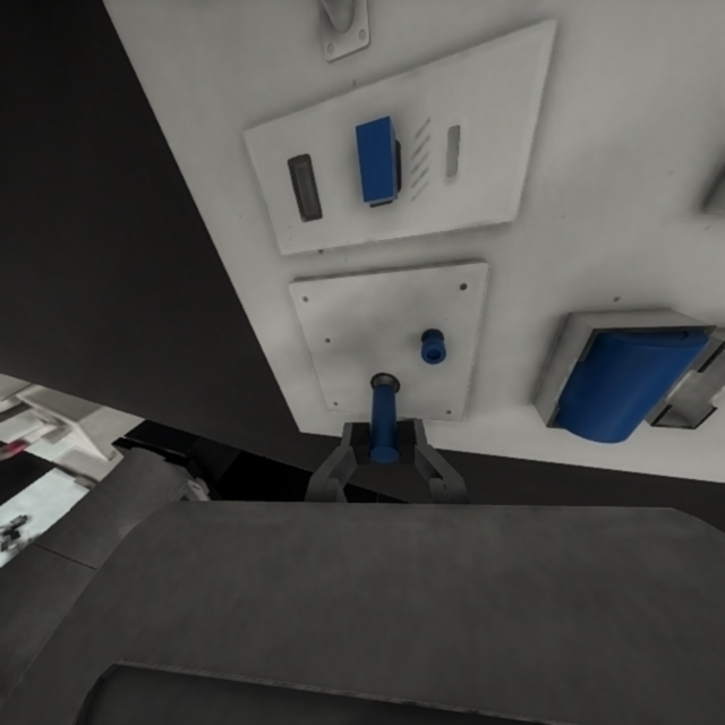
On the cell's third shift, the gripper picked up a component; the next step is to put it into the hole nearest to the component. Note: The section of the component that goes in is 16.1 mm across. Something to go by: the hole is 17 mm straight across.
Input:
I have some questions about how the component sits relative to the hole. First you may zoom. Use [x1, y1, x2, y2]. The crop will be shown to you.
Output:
[310, 350, 440, 480]
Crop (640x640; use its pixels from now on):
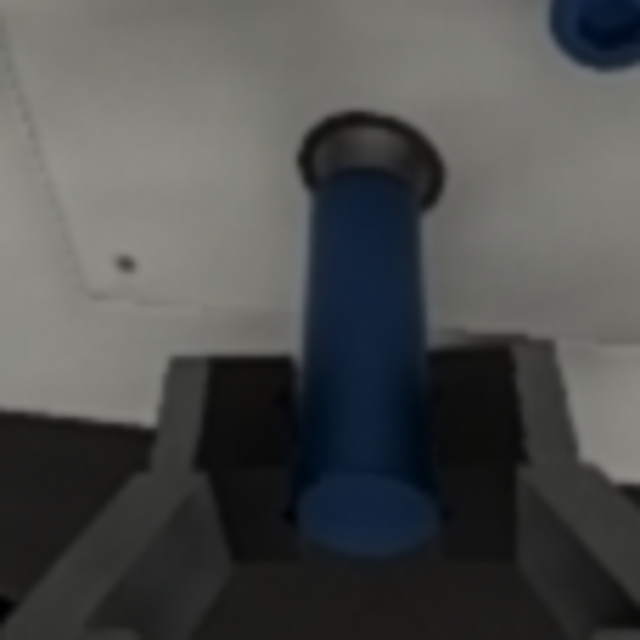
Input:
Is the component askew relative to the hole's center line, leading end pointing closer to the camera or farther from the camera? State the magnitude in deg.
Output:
2° farther
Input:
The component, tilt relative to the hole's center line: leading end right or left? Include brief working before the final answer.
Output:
Leading end at (364, 206)
30 mm back along its center line: (365, 366)
If it were straight, that would be at (326, 365)
The difference has a component of 37.6 px right
At about 8.17 px/mm, that's 37.6 / 8.17 = 4.6 mm
Its back end leans asin(4.6 / 30) = 9° that way, so its leading end points left
Answer: left
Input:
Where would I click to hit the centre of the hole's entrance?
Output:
(371, 171)
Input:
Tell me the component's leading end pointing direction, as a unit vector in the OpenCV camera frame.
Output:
[0.08, -0.55, 0.83]
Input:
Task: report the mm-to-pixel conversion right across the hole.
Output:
6.8
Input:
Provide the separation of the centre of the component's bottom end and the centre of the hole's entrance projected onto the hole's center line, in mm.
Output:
4.3
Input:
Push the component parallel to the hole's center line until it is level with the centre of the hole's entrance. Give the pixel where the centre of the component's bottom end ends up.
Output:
(368, 187)
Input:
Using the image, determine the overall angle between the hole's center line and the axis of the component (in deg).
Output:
9
